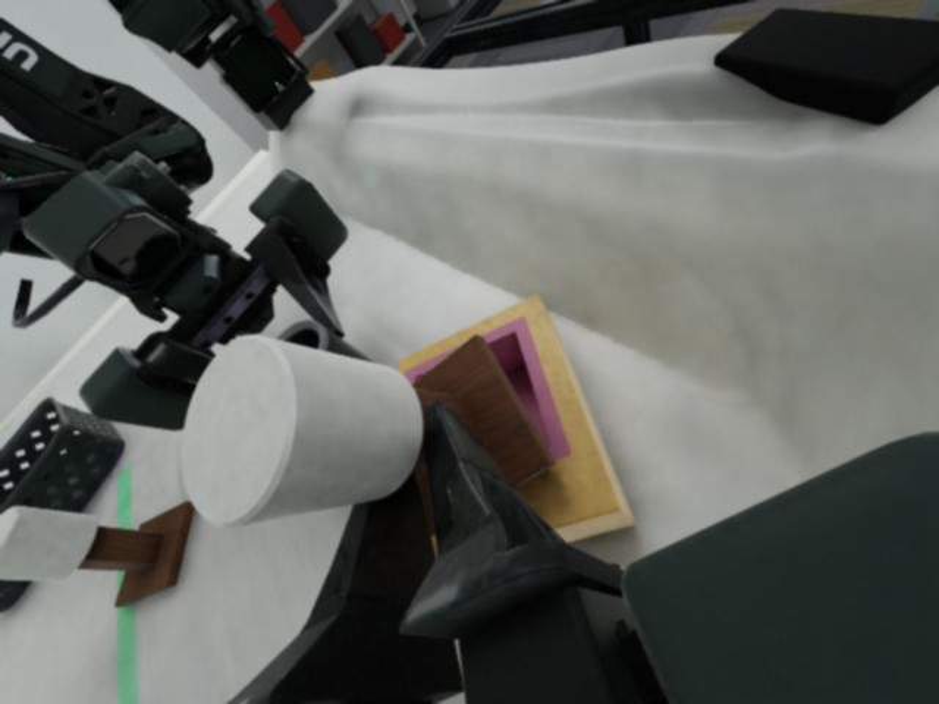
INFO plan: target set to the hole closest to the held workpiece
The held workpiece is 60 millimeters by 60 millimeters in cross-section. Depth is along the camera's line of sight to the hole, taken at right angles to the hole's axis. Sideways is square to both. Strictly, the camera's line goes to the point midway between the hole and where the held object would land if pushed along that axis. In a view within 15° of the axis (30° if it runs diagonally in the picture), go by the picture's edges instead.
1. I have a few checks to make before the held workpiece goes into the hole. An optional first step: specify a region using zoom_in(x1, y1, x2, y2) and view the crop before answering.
zoom_in(130, 190, 630, 690)
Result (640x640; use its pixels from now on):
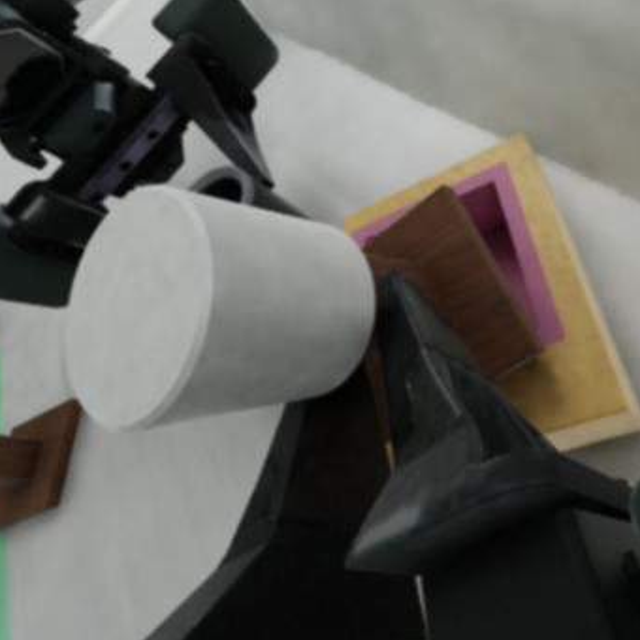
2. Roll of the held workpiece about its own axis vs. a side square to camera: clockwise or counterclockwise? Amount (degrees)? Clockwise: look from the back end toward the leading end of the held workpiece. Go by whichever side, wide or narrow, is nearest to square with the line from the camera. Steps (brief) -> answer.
Across its leading end, its midline runs from (389, 237) to (466, 398)
Square to the camera, that would run from (428, 222) to (421, 407)
So it's rolled about 32° counterclockwise
So: counterclockwise, 32°
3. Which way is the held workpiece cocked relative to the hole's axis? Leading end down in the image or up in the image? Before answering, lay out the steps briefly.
Leading end at (425, 311)
50 mm back along its center line: (321, 308)
If it were straight, that would be at (331, 249)
The difference has a component of 51.5 px down in the image
At about 4.1 px/mm, that's 51.5 / 4.1 = 12.6 mm
Its back end leans asin(12.6 / 50) = 15° that way, so its leading end points up in the image
So: up
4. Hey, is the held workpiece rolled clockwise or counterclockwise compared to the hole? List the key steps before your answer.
Across its leading end, its midline runs from (389, 237) to (466, 398)
Matched to the hole, that would run from (400, 230) to (453, 404)
So it's rolled about 10° counterclockwise
So: counterclockwise
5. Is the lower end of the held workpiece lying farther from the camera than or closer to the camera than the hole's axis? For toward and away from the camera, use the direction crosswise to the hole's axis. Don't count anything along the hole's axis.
closer
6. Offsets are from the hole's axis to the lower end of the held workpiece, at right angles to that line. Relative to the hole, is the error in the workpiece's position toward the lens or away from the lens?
Toward the lens
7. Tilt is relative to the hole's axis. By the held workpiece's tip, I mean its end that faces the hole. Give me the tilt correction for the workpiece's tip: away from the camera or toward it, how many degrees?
Toward the camera, 9°
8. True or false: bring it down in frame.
False
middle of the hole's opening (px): (438, 276)
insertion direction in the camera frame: [0.47, 0.47, 0.75]
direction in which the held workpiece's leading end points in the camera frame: [0.49, 0.20, 0.85]
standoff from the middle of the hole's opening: 14.3 mm
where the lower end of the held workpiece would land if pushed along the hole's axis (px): (444, 323)
